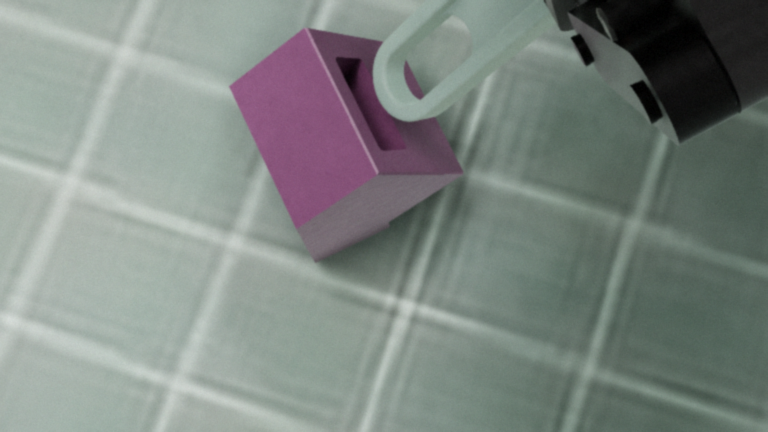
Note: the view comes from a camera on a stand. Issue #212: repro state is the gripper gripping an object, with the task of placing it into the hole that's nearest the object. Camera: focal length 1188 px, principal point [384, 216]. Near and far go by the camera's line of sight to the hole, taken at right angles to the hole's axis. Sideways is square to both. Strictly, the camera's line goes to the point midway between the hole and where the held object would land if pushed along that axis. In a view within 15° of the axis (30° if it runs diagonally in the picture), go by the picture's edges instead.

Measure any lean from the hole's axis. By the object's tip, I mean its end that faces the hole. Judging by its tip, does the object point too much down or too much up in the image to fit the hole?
down
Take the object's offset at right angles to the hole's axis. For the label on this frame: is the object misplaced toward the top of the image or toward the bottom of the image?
Bottom
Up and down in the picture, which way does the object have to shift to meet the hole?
Up
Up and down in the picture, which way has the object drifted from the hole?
Down
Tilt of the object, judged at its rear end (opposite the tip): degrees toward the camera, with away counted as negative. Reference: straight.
11°
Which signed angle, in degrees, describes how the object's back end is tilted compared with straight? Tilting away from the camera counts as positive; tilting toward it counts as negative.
-11°
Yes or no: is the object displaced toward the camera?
No
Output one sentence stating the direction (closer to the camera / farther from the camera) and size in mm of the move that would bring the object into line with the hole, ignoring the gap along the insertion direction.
Move it 4 mm closer to the camera.
